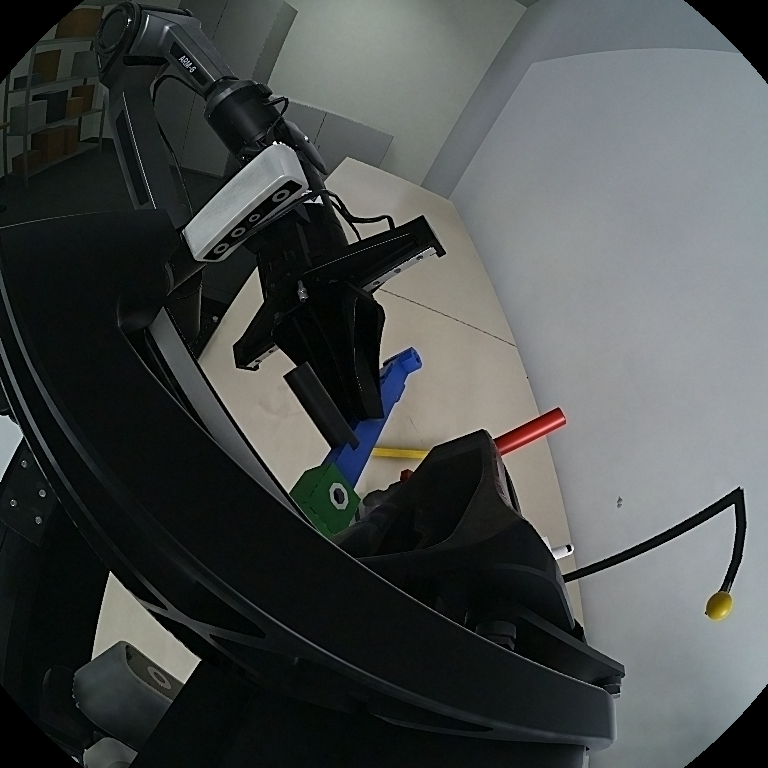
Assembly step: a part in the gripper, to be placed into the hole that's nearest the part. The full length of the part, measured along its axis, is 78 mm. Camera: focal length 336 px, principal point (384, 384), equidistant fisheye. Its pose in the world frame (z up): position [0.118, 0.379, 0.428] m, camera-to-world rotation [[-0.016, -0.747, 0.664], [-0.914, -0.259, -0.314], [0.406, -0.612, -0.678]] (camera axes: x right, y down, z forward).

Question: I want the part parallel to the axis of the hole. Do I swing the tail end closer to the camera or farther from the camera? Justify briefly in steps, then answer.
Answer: If it were straight, the part would be seen about 55° from end-on
It's seen about 63° from end-on
Its tail end leans 63 - 55 = 8° farther from the camera, so its leading end points closer to the camera
So: Closer
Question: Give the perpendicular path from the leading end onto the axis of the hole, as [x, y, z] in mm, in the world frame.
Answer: [5.3, 0.7, 0.5]
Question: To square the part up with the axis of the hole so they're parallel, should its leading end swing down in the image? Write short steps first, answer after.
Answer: Leading end at (364, 503)
50 mm back along its center line: (488, 451)
If it were straight, that would be at (490, 465)
The difference has a component of 13.3 px up in the image
At about 3.01 px/mm, that's 13.3 / 3.01 = 4.4 mm
Its tail end leans asin(4.4 / 50) = 5° that way, so its leading end points down in the image
So: No
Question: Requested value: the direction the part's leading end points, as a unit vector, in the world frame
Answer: [-0.14, 0.59, -0.80]
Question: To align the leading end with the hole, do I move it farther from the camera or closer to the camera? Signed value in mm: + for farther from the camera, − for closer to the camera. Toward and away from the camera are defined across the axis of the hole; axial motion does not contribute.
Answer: 1.7
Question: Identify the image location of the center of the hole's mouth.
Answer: (338, 496)
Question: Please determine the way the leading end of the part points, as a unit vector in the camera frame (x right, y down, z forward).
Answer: [-0.86, 0.44, 0.26]
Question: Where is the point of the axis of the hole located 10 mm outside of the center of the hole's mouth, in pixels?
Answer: (358, 490)
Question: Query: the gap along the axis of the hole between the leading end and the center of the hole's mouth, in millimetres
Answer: 12.2
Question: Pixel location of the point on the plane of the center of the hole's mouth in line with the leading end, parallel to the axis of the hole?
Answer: (339, 508)
